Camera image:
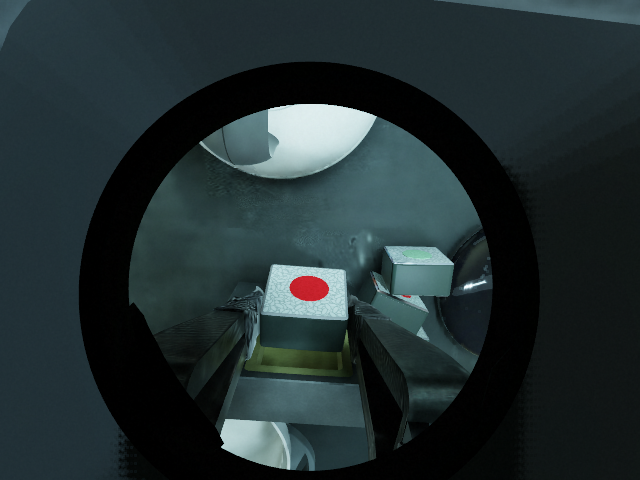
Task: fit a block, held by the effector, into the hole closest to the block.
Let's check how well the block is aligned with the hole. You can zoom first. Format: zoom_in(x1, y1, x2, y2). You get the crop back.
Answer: zoom_in(180, 230, 360, 410)
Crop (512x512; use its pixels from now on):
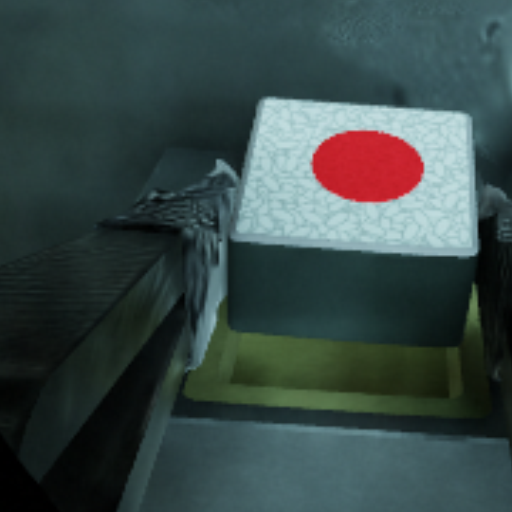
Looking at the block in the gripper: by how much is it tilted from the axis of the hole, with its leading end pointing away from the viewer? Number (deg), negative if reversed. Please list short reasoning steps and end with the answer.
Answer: If it were straight, the block would be seen about 60° from end-on
It's seen about 47° from end-on
Its tail end leans 60 - 47 = 13° toward the viewer, so its leading end points away from the viewer
=> 13
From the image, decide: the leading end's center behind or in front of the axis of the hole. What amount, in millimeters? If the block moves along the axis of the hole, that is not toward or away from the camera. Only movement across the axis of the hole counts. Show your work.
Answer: Leading end at (352, 264), hole at (346, 322)
Gap along the axis ≈ 12.7 mm
Pushed straight in, it lands at (346, 328)
Its miss has a component of 5.4 px toward the viewer
Scale that way ≈ 3.22 px/mm
Offset = 5.4 / 3.22 = 1.7 mm
=> In front, 1.7 mm
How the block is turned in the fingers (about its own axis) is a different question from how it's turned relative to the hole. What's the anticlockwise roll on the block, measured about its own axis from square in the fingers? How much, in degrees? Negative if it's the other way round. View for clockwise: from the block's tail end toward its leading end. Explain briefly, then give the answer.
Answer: Across its leading end, its midline runs from (242, 255) to (460, 273)
Square in the fingers, that would run from (242, 255) to (460, 273)
So it's rolled about 0°
=> 0
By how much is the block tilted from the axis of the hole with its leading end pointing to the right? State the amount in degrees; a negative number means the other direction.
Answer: -1
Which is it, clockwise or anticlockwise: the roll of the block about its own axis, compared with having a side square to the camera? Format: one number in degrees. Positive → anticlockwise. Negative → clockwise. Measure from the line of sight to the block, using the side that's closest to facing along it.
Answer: 1
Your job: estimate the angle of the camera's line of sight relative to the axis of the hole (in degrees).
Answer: 57°
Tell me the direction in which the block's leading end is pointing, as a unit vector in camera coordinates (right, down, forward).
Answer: [-0.10, 0.87, 0.48]
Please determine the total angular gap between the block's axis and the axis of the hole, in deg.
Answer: 14°
